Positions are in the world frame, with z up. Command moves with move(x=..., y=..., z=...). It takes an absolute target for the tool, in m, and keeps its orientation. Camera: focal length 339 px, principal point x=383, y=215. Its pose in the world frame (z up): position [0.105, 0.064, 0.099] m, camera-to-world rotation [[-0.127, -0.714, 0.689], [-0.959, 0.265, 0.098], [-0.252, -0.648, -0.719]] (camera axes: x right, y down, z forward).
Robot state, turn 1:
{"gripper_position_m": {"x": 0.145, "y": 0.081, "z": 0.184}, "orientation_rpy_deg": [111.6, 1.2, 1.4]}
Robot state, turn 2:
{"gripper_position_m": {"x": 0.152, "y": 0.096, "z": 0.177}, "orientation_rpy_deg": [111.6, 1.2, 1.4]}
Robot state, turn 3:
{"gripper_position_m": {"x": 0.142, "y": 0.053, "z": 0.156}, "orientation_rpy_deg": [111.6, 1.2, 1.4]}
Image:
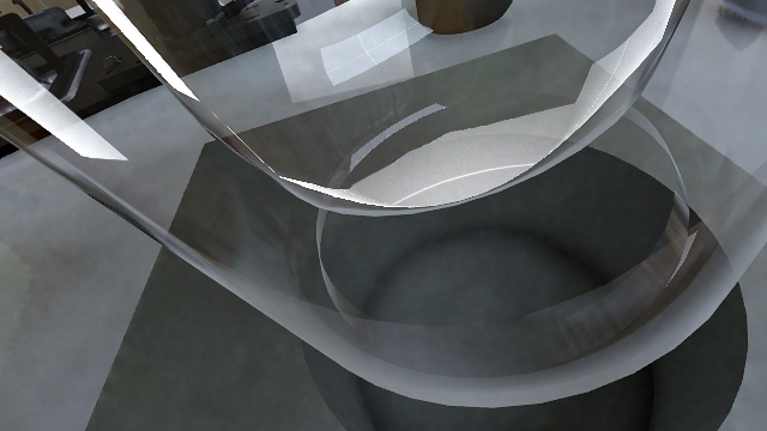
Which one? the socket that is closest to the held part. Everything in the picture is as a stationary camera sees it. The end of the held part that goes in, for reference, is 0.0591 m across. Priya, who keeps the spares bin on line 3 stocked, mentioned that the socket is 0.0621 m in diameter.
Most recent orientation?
[111.6, 1.2, 1.4]

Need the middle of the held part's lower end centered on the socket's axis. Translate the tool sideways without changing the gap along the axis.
move(x=0.137, y=0.053, z=0.156)

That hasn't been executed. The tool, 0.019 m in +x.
move(x=0.161, y=0.053, z=0.156)
